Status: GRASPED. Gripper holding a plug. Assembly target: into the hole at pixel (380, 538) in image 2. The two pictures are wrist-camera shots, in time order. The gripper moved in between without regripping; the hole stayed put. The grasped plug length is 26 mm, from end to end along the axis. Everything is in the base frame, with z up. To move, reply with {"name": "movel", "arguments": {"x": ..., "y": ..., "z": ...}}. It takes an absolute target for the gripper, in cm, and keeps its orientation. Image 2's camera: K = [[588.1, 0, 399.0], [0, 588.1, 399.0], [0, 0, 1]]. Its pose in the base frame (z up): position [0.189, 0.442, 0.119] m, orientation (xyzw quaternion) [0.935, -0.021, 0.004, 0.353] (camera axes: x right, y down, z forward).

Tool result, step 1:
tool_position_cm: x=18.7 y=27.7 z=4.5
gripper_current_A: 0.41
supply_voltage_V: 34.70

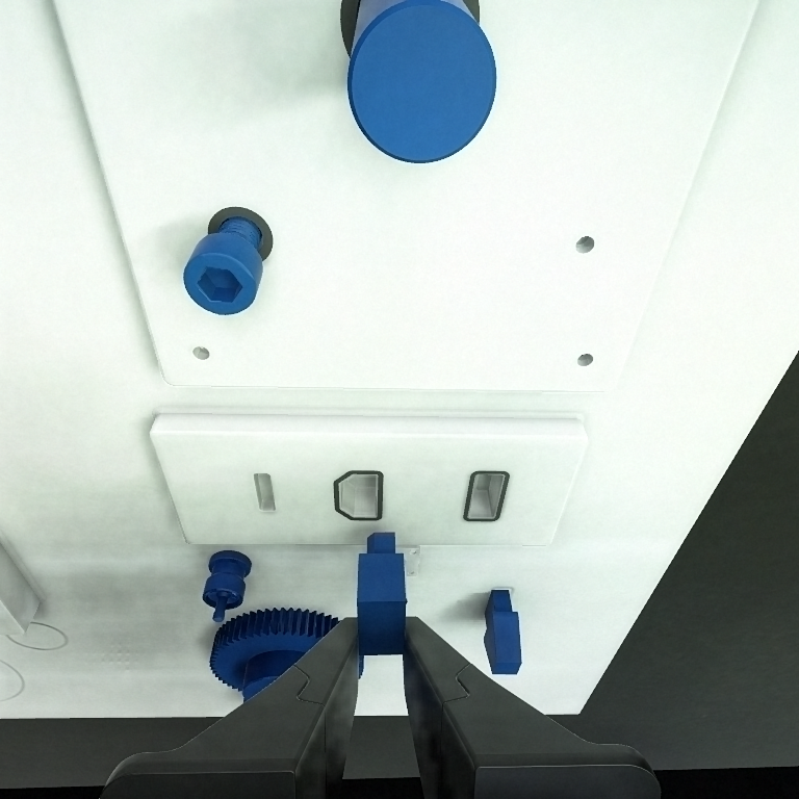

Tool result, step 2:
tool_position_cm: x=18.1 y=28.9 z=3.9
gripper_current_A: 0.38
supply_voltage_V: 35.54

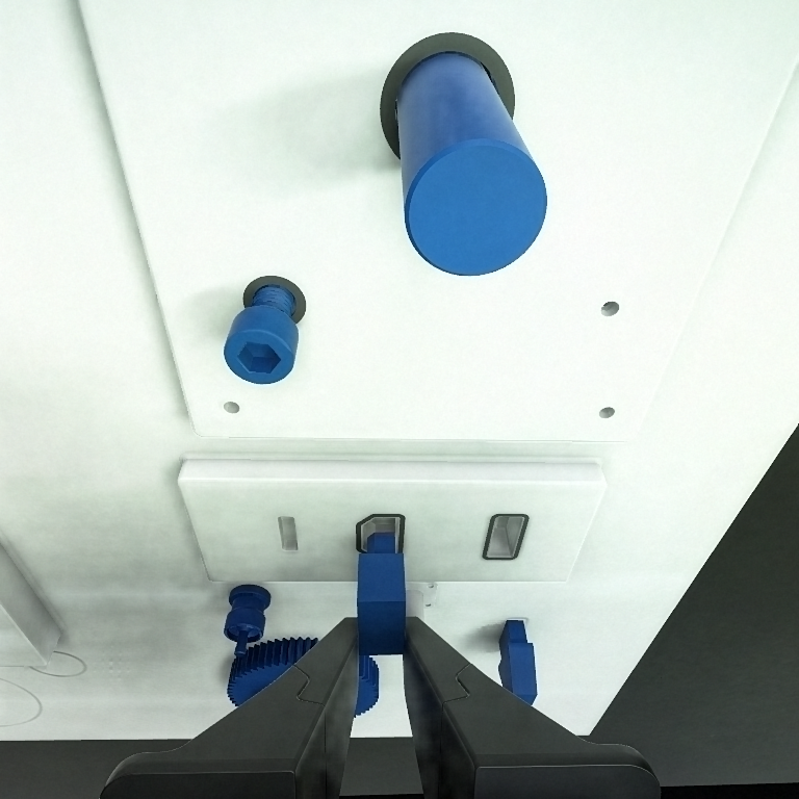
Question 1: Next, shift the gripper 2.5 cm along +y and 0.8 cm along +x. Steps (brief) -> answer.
Now at x=18.1 y=28.9 z=3.9
Move by x=0.8 y=2.5 z=0.0
x: 18.1 + 0.8 = 18.9
y: 28.9 + 2.5 = 31.4
z: 3.9 + 0.0 = 3.9
So: {"name": "movel", "arguments": {"x": 18.9, "y": 31.4, "z": 3.9}}
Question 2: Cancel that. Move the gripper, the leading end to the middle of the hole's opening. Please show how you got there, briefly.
Now at x=18.1 y=28.9 z=3.9
Move by x=0.0 y=0.2 z=-0.4
x: 18.1 + 0.0 = 18.1
y: 28.9 + 0.2 = 29.1
z: 3.9 - 0.4 = 3.5
So: {"name": "movel", "arguments": {"x": 18.1, "y": 29.1, "z": 3.5}}
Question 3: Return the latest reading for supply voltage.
35.54 V
